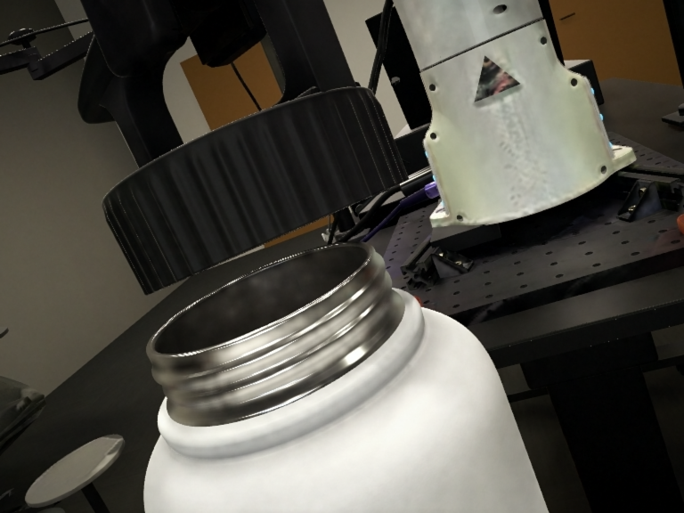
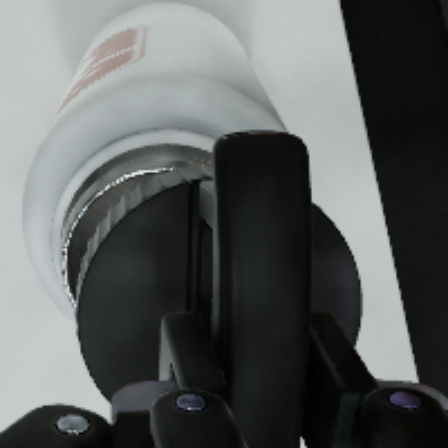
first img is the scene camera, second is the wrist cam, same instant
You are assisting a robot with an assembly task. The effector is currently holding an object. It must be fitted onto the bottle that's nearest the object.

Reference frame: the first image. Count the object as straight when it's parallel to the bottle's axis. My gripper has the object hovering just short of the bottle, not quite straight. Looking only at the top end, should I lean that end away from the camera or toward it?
Toward the camera.

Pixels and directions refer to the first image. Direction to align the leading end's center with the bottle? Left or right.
Left

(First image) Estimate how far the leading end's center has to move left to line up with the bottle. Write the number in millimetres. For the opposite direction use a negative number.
10

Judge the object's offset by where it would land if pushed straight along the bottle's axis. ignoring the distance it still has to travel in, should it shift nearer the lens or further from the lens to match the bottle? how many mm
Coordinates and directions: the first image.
nearer the lens, 5 mm

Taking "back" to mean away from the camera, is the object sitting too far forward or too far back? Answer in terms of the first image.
too far back
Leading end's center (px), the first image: (280, 236)
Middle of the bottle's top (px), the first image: (260, 291)
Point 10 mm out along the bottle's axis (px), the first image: (242, 253)
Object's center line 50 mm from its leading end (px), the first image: (193, 43)
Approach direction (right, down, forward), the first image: [0.37, 0.90, 0.23]
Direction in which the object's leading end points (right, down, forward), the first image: [0.40, 0.91, 0.08]
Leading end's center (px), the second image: (206, 291)
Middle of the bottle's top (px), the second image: (165, 269)
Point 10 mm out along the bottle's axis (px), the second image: (165, 284)
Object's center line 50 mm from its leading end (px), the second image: (242, 365)
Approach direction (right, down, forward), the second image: [0.06, -0.46, 0.88]
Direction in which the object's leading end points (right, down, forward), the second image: [-0.04, -0.35, 0.93]
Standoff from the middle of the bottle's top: 9 mm
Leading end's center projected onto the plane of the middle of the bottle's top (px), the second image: (205, 277)
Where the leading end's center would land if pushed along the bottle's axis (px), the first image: (295, 270)

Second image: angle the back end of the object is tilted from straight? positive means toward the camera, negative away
+6°
